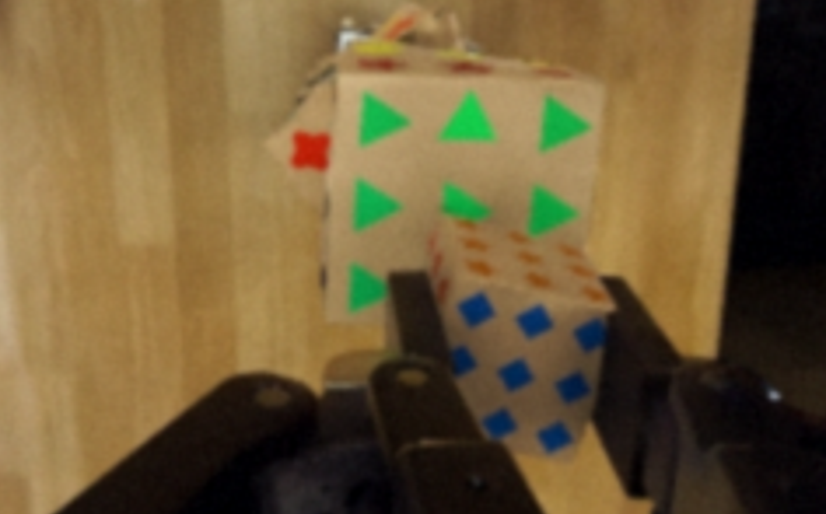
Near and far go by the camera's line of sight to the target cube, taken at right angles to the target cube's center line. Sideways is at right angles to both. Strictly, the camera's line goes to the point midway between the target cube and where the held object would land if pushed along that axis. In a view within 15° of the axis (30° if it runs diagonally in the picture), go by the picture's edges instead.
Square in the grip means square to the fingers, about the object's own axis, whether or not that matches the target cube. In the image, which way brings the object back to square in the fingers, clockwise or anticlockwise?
anticlockwise

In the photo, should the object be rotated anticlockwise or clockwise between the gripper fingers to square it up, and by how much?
It should be rotated 13° anticlockwise between the fingers.

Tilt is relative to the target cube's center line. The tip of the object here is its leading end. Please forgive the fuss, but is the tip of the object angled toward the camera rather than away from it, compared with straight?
Yes

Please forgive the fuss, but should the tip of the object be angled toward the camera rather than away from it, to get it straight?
No

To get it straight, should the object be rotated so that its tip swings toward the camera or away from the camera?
Away from the camera

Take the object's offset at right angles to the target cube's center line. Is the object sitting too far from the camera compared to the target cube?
Yes

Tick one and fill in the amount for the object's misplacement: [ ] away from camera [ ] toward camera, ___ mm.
Away from camera, 14.2 mm

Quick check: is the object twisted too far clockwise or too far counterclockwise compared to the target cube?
clockwise
